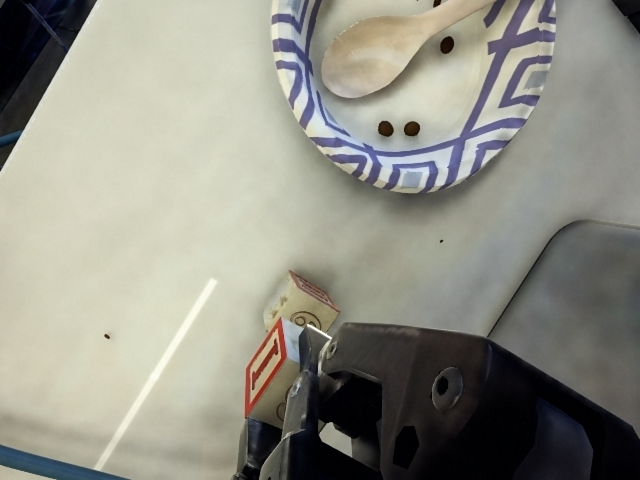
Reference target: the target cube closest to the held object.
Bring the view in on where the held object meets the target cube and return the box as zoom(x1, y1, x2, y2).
zoom(170, 250, 390, 470)
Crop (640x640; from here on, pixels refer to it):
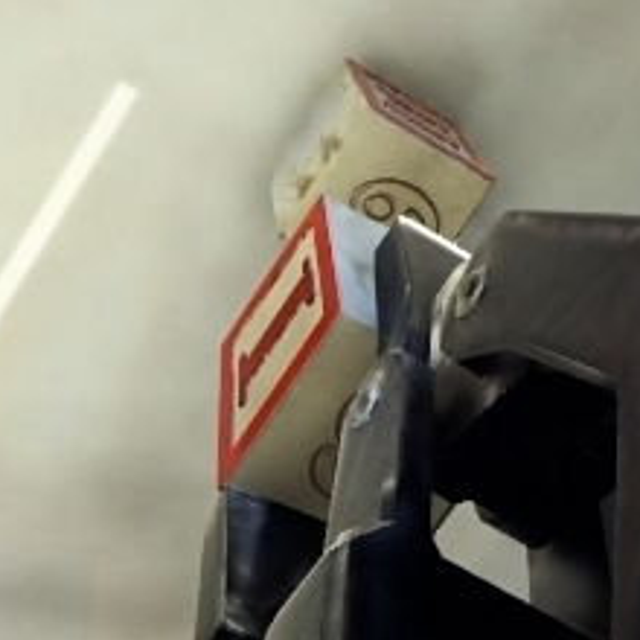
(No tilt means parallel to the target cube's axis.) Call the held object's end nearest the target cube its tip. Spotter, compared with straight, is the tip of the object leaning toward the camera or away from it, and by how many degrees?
Toward the camera, 4.0°
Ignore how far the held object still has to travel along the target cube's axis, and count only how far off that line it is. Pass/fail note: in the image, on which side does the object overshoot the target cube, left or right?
Left
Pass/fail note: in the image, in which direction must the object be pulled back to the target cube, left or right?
Right
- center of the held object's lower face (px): x=353, y=308
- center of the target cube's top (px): x=390, y=209
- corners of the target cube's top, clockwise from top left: x=369, y=104, x=499, y=182, x=410, y=309, x=277, y=237
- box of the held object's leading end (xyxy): [217, 191, 485, 416]
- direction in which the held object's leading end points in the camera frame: [-0.19, -0.28, 0.94]
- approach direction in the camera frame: [-0.21, -0.21, 0.96]
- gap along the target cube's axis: 33 mm
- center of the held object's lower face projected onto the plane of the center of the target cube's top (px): x=330, y=216
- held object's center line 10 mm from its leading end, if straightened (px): x=363, y=344
